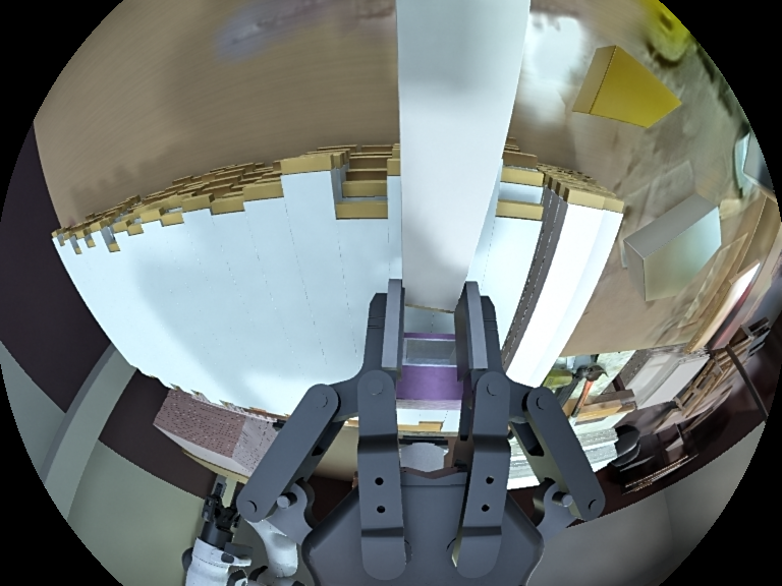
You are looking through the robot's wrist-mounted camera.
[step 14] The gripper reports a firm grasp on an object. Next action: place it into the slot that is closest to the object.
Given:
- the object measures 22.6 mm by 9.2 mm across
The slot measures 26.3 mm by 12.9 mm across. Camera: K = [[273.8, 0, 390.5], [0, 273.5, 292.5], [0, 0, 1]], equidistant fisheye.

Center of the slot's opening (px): (432, 352)
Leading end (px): (428, 305)
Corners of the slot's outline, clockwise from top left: (407, 339), (458, 341), (459, 365), (405, 363)
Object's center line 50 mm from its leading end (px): (441, 225)
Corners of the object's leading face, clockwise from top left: (405, 297), (454, 304), (452, 314), (403, 306)
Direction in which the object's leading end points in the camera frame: [0.04, 0.52, 0.85]
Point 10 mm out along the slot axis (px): (434, 345)
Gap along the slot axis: 21.9 mm
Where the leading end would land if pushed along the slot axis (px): (425, 325)
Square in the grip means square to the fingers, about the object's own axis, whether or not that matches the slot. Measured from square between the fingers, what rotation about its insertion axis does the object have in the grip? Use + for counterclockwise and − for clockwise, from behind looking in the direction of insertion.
-9°
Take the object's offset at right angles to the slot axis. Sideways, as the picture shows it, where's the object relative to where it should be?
Too far left
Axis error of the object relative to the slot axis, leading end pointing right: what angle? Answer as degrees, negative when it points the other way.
0
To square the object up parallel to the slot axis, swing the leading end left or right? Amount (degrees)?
0 degrees
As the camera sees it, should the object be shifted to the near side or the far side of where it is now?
the near side
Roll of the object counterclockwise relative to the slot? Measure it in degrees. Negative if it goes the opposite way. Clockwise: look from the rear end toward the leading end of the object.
-8
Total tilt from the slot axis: 0 degrees
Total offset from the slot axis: 15.1 mm
